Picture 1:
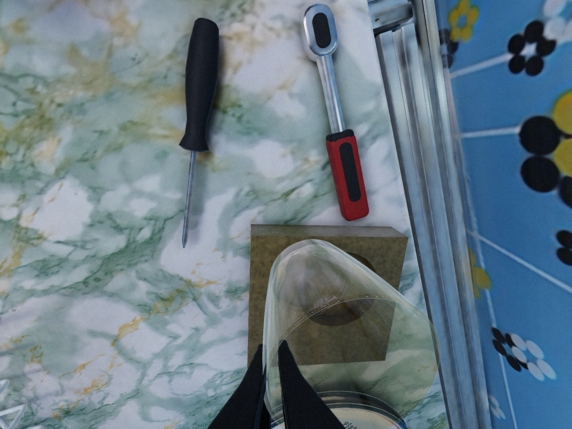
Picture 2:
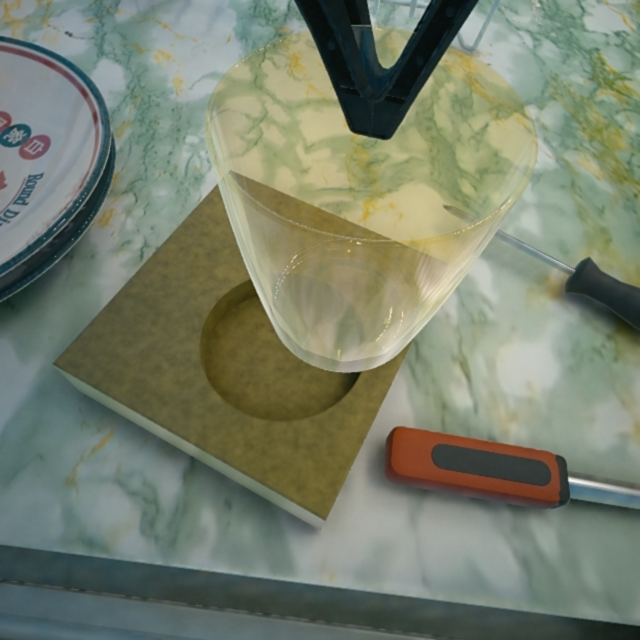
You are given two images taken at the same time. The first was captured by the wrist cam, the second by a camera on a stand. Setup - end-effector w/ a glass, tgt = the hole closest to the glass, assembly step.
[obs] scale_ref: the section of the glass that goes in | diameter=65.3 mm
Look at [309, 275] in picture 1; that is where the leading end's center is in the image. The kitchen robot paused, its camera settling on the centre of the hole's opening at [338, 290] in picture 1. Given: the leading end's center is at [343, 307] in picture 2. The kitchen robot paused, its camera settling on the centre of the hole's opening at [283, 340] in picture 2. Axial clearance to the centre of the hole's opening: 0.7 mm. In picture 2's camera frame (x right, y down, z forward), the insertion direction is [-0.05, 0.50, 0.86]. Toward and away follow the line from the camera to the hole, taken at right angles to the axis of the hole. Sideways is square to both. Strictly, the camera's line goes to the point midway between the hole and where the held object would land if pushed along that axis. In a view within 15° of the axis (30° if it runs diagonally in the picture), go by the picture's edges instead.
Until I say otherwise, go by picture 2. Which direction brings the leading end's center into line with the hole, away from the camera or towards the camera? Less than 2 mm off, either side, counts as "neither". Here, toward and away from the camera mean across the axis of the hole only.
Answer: Towards
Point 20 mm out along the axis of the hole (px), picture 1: [347, 305]
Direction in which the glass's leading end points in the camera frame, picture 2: [-0.04, 0.50, 0.86]
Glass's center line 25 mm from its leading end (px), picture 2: [348, 271]
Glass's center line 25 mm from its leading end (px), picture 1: [317, 293]
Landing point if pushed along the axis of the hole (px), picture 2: [343, 308]
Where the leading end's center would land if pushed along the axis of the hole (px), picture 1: [309, 274]
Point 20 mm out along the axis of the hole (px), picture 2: [283, 314]
